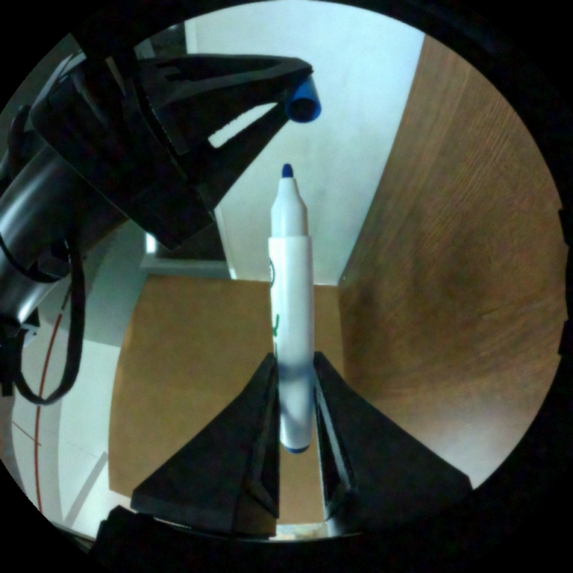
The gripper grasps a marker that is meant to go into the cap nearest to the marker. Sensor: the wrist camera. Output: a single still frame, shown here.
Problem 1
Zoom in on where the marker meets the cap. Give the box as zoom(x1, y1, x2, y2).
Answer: zoom(180, 80, 360, 260)
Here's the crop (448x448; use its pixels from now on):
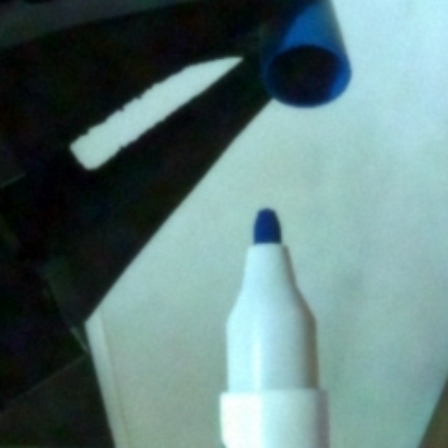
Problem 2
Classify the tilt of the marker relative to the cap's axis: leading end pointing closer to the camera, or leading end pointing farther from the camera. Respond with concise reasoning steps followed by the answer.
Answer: If it were straight, the marker would be seen about 48° from end-on
It's seen about 70° from end-on
Its rear end leans 70 - 48 = 22° farther from the camera, so its leading end points closer to the camera
Final answer: closer
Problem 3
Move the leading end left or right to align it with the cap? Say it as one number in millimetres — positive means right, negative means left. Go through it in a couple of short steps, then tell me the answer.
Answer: Leading end at (266, 207), cap at (306, 76)
Gap along the axis ≈ 28.3 mm
Pushed straight in, it lands at (260, 95)
Its miss has a component of 47.5 px left
Scale that way ≈ 5.85 px/mm
Offset = 47.5 / 5.85 = 8.1 mm
Final answer: 8.1
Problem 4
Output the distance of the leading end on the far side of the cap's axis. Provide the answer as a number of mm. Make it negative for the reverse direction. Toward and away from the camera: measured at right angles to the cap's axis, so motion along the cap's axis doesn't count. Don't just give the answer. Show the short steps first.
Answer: Leading end at (266, 207), cap at (306, 76)
Gap along the axis ≈ 28.3 mm
Pushed straight in, it lands at (260, 95)
Its miss has a component of 16.5 px farther from the camera
Scale that way ≈ 4.34 px/mm
Offset = 16.5 / 4.34 = 3.8 mm
Final answer: 3.8
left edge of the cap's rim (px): (266, 78)
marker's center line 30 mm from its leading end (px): (274, 408)
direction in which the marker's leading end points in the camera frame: [-0.04, -0.98, -0.18]
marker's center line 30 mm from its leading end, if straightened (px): (274, 390)
